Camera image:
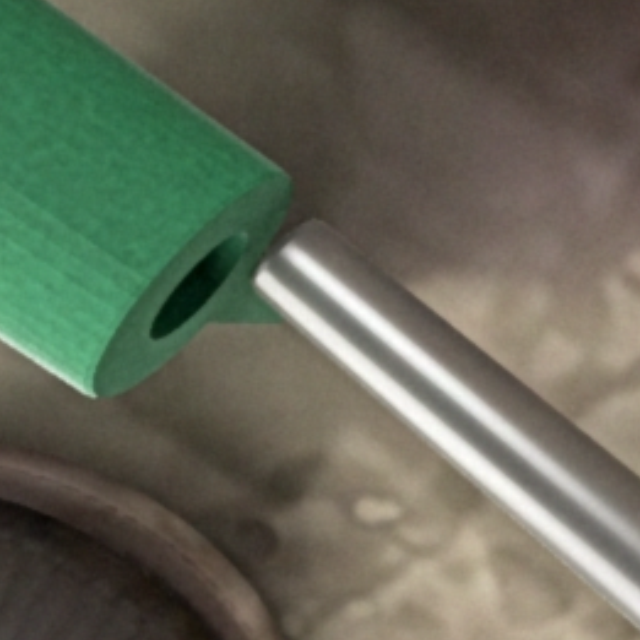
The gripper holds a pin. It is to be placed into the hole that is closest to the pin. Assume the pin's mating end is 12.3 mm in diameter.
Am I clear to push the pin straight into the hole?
No. Tilt the pin's tail end 5 degrees toward the top of the picture, pivoting on its leading end. Shift the pin 7.9 mm toward the bottom of the picture and 3.4 mm toward the viewer. Then slide it straight in.

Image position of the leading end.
[283, 250]

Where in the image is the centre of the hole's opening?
[200, 285]

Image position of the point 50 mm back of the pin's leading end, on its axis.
[625, 537]

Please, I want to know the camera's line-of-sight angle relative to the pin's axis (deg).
77 degrees

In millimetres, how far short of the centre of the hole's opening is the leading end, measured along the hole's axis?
3.3 mm

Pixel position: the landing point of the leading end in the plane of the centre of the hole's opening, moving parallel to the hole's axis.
[257, 232]
